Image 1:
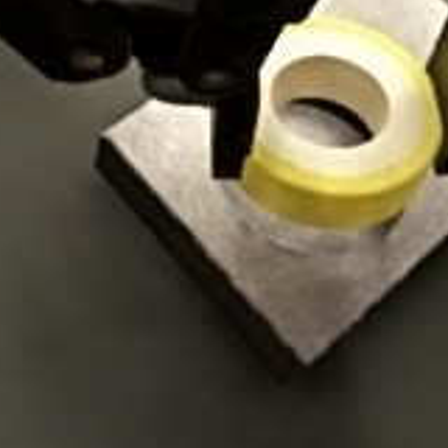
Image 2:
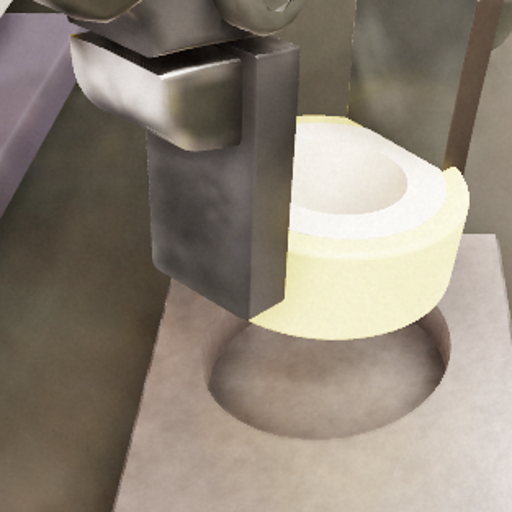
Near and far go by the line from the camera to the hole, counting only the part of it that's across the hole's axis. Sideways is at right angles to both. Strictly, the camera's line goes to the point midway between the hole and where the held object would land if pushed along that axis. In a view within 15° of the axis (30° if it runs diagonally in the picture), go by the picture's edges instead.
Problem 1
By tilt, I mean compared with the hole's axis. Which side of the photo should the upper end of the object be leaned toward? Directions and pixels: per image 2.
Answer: The left.

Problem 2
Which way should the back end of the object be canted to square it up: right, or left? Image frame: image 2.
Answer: It should be canted left.

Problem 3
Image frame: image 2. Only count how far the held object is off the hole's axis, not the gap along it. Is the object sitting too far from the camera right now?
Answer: Yes

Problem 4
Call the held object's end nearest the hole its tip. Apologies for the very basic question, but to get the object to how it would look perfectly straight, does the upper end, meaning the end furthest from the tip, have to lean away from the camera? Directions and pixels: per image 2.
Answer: No

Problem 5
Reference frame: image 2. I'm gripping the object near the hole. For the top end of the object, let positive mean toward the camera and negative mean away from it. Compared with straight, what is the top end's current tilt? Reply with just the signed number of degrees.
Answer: -3.1

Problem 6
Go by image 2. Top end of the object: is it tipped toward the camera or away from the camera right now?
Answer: away
